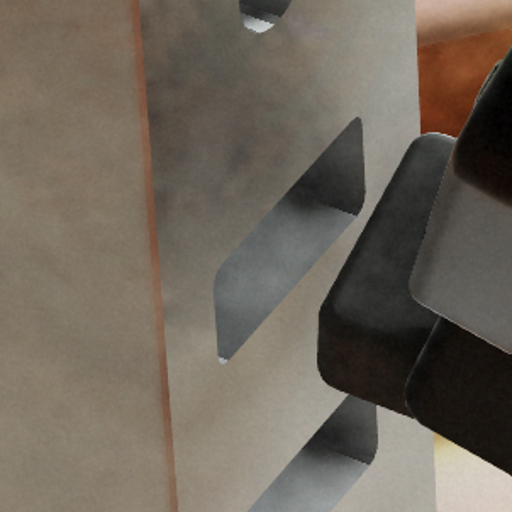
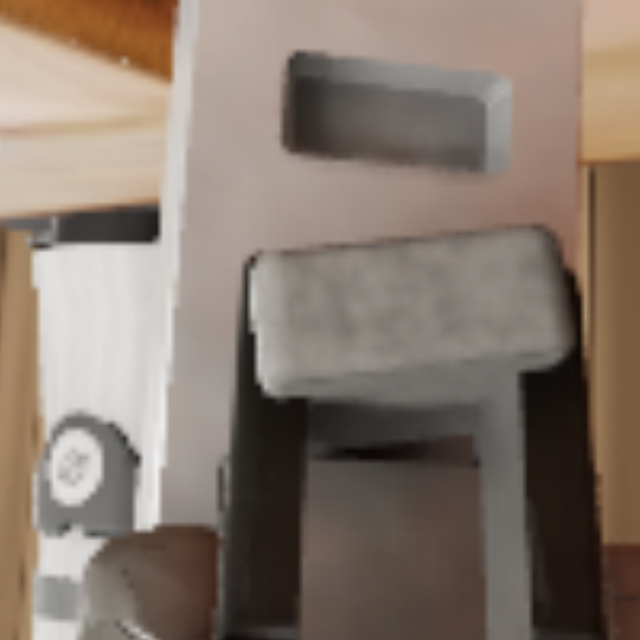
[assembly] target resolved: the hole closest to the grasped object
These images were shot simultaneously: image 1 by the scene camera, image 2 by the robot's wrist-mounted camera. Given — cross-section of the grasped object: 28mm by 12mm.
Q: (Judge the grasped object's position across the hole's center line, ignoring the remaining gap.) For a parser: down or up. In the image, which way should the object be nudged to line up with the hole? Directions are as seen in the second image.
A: down
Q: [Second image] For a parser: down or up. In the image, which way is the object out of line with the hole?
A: up
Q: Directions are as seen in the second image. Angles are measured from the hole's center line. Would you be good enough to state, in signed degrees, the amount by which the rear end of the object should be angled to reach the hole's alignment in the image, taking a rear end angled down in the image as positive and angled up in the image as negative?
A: +8°
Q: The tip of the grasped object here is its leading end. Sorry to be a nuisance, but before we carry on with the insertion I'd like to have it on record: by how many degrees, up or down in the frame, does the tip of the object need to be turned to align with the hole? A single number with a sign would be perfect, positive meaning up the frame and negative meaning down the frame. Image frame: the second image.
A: +8°
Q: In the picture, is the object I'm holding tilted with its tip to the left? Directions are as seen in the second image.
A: No
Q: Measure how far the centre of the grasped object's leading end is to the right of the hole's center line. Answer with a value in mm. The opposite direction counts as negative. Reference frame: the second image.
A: -2.6
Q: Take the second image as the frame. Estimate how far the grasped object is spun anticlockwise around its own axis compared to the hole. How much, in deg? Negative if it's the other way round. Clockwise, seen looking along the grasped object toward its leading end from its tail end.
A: 9
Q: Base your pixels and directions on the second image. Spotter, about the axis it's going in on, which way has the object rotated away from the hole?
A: Counterclockwise
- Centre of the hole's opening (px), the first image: [290, 239]
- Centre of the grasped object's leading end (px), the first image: [363, 251]
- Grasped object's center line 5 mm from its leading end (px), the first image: [408, 267]
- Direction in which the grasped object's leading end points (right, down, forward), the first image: [-0.88, -0.33, 0.33]
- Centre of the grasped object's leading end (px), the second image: [375, 395]
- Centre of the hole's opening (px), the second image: [384, 404]
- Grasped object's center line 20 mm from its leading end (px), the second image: [393, 355]
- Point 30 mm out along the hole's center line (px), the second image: [451, 390]
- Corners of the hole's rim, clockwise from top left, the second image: [266, 340], [503, 357], [500, 467], [259, 454]
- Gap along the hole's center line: 7.1 mm
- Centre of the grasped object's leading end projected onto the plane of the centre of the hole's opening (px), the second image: [363, 398]
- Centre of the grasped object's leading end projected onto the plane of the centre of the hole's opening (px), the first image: [304, 229]
